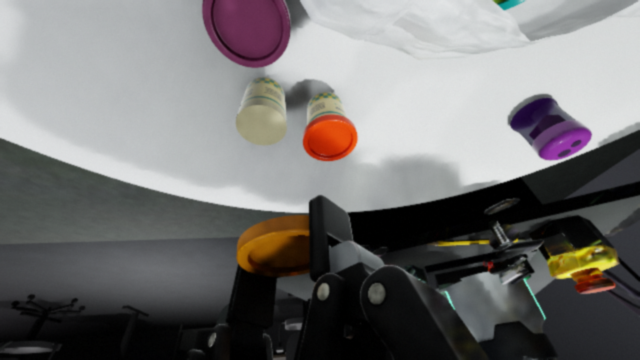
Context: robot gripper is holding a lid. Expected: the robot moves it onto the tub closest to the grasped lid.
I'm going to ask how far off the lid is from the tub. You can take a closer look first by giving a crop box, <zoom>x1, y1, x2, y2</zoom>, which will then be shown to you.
<zoom>160, 0, 450, 290</zoom>
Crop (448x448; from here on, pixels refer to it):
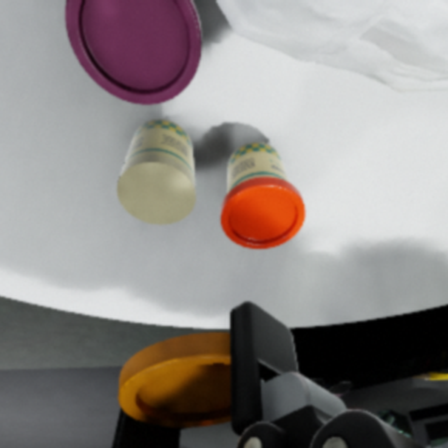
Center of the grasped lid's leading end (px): [202, 376]
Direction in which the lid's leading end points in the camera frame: [-0.14, -0.75, 0.65]
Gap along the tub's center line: 117.3 mm
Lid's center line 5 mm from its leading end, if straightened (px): [202, 391]
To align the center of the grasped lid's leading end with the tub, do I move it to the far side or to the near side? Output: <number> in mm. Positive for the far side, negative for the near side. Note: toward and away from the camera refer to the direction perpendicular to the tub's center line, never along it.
22.8
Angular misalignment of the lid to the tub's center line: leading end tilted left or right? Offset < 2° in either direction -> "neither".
Left
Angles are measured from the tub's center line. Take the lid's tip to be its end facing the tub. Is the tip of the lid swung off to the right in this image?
No.
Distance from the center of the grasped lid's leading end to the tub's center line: 32.3 mm
